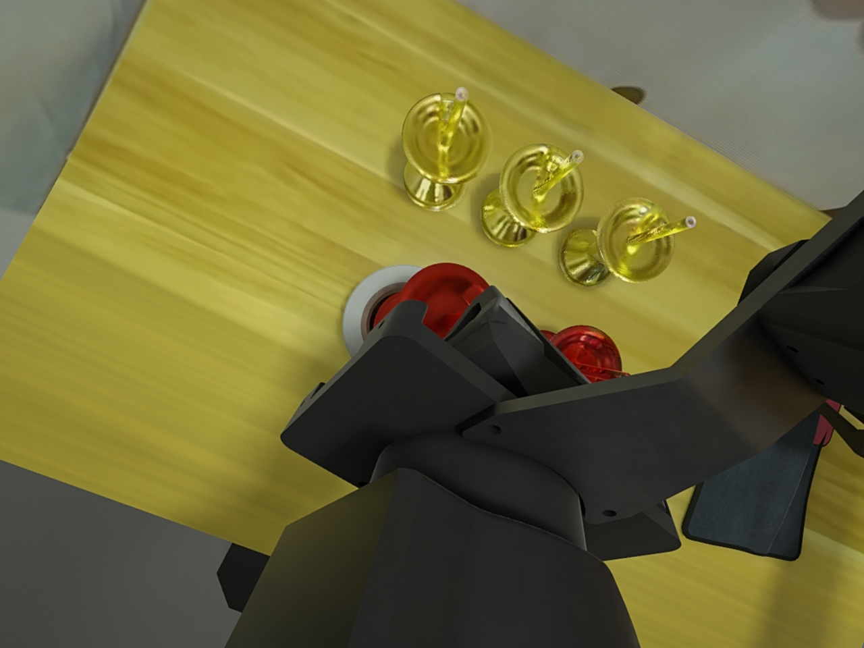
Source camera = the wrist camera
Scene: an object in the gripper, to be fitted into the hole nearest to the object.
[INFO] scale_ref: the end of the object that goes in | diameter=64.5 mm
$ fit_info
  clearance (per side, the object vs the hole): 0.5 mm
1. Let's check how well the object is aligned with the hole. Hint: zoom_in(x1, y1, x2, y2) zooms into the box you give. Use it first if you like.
zoom_in(320, 240, 480, 400)
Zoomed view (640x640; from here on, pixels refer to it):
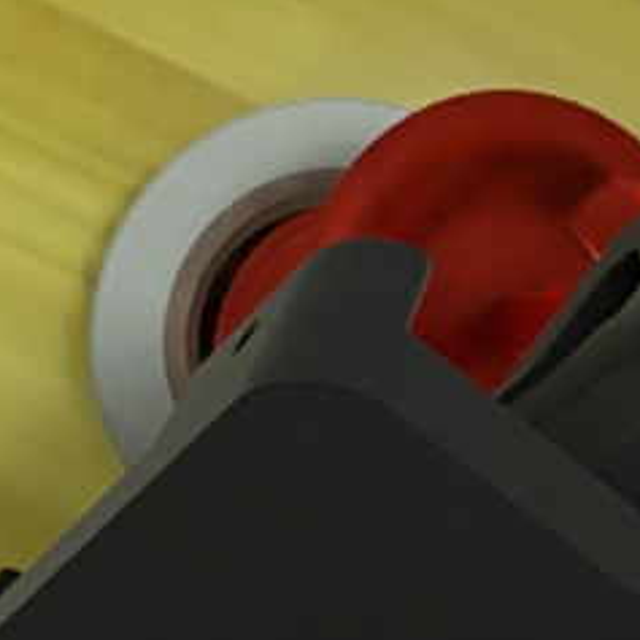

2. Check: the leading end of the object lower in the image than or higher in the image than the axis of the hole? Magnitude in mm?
Lower, 3.1 mm

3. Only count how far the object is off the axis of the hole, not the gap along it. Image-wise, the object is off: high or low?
Low

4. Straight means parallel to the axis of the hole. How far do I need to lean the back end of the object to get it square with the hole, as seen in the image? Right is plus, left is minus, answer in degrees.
-15.7°

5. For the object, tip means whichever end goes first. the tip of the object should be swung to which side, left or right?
right

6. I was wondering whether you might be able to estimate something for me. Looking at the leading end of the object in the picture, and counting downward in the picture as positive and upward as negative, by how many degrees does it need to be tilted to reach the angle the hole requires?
-4.9°

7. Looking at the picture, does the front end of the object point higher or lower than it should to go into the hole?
lower
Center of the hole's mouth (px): [341, 342]
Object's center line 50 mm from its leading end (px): [465, 337]
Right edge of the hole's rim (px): [492, 342]
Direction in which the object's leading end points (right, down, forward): [-0.38, 0.09, 0.92]
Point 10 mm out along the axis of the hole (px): [343, 342]
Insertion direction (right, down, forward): [-0.12, 0.00, 0.99]
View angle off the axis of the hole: 2.4 degrees

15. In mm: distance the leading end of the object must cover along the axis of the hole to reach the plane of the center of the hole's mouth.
Unclear when looking along the axis: roughly 4 to 33 mm. A look from the side would settle it.
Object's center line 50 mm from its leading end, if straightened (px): [387, 362]
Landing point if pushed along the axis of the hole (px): [365, 356]
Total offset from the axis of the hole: 6.0 mm
